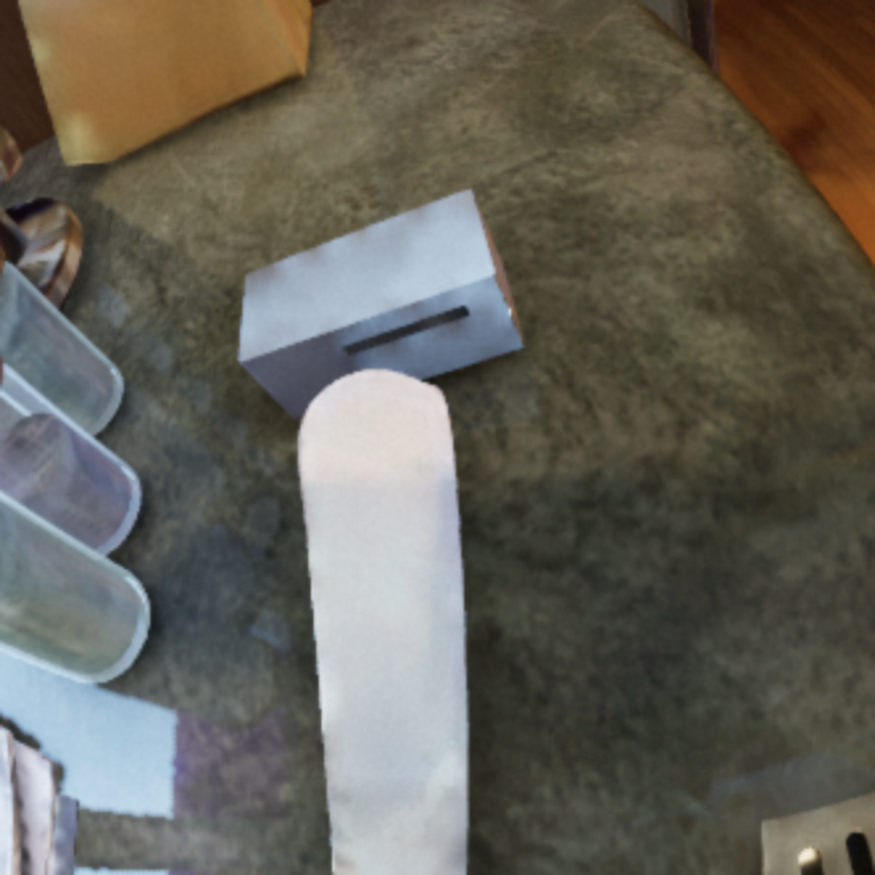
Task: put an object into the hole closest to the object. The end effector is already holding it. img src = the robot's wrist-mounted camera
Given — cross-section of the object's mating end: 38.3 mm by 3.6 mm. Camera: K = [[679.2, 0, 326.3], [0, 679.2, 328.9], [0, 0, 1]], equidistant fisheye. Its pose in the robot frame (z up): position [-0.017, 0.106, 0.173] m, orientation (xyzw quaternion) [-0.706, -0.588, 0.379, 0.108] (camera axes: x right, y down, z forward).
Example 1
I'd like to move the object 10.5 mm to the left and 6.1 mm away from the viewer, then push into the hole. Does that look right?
No. That move goes the wrong way. Roll the object 21° anticlockwise, as seen from its rear end. Shift the object 10.5 mm to the right and 6.1 mm away from the viewer. Then slide it straight in.
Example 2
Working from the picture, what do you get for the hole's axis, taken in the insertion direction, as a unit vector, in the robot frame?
[-1.00, 0.00, 0.00]
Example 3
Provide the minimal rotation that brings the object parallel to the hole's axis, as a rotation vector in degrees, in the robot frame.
[0, 1, 0]
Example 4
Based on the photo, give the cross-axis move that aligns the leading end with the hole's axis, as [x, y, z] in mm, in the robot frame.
[0.0, 8.4, -8.8]
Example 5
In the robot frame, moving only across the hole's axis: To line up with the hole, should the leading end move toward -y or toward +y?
+y
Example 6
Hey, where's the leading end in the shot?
[371, 372]
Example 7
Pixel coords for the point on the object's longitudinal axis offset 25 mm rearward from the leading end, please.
[377, 450]
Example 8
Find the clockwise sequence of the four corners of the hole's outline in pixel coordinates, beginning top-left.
[340, 347], [465, 304], [470, 315], [347, 356]
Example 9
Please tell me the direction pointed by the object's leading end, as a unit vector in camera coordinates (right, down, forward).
[-0.02, -0.73, 0.68]
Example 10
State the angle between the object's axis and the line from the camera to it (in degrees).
51°
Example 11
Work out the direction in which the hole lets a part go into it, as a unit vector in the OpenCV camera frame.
[-0.02, -0.75, 0.66]
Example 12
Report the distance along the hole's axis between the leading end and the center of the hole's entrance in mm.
18.6 mm
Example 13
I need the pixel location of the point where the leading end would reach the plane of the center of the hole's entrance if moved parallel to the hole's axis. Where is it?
[367, 321]
